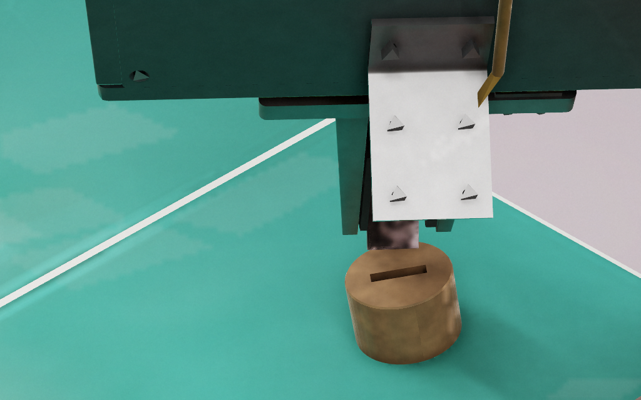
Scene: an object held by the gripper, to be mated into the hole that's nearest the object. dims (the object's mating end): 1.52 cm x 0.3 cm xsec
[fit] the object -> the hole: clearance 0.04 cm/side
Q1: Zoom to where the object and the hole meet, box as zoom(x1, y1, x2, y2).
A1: zoom(340, 190, 450, 300)
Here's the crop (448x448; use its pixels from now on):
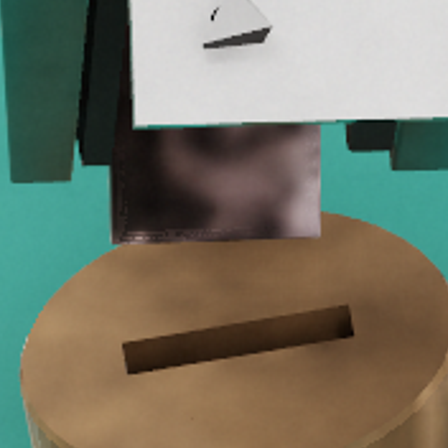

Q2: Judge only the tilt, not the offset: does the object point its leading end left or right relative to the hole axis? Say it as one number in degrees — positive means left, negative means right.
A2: 9.1

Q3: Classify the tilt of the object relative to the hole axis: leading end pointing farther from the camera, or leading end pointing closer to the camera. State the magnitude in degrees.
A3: 19.8 deg closer

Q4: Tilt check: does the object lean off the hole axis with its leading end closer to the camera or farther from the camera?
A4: closer

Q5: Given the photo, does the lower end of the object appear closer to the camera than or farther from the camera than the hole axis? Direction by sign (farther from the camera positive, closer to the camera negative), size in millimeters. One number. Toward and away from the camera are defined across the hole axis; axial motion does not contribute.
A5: 5.2

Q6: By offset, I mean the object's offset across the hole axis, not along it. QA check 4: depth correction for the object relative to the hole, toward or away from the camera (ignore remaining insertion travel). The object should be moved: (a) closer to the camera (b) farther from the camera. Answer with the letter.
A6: a

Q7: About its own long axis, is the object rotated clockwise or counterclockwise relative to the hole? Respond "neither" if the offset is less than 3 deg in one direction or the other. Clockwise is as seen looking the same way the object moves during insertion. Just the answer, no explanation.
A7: neither
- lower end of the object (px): (214,237)
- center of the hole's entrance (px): (237,339)
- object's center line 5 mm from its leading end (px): (214,167)
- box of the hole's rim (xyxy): [121, 304, 354, 375]
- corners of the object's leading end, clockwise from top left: (108,235), (317,227), (321,239), (111,246)
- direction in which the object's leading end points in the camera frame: [0.02, 0.97, 0.25]
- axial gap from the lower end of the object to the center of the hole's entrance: 5.2 mm
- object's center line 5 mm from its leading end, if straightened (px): (204,179)
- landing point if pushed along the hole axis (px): (225,296)
